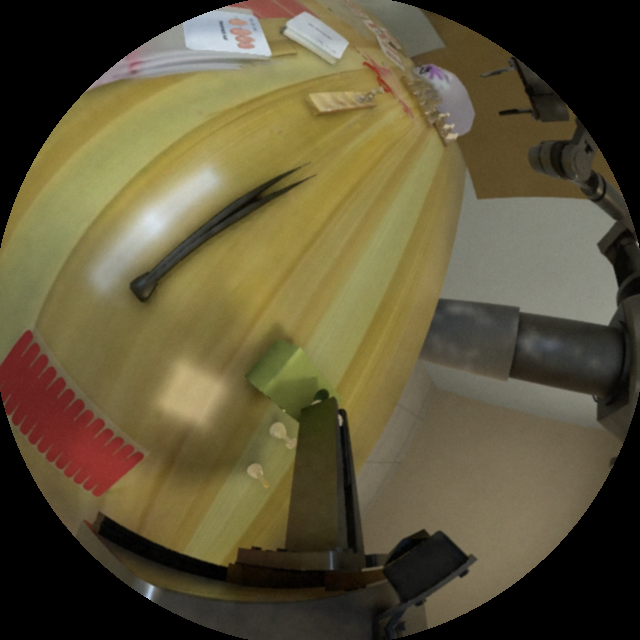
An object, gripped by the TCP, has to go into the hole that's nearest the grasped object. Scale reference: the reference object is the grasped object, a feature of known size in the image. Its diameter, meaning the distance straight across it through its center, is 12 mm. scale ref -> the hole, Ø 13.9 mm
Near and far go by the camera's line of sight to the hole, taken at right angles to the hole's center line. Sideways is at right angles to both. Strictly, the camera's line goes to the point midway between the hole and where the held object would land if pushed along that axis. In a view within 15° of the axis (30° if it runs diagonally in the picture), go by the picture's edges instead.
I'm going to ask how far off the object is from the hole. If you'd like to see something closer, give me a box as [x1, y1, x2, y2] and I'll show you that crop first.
[280, 360, 380, 460]
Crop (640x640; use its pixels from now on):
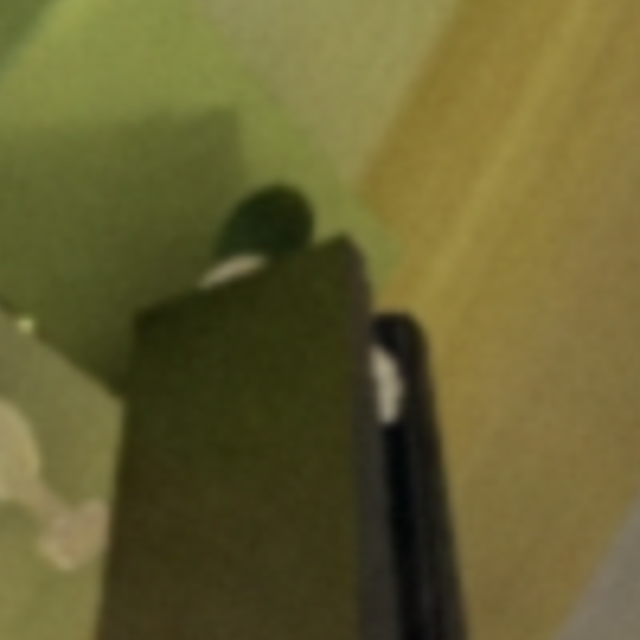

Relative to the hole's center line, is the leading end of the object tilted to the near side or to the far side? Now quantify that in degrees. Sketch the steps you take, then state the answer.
If it were straight, the object would be seen about 49° from end-on
It's seen about 41° from end-on
Its rear end leans 49 - 41 = 8° to the near side, so its leading end points to the far side
So: 8° to the far side

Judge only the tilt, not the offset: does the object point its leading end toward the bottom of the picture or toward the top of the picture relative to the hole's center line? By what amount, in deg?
0°
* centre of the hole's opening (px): (264, 245)
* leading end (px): (236, 311)
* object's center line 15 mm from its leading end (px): (325, 366)
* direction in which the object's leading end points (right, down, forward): [-0.56, -0.04, 0.83]
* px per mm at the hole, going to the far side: 6.3
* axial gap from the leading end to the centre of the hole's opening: 3.4 mm
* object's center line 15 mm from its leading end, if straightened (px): (337, 372)
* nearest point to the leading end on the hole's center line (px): (285, 257)
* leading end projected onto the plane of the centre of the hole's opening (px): (216, 298)
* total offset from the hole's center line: 7.7 mm
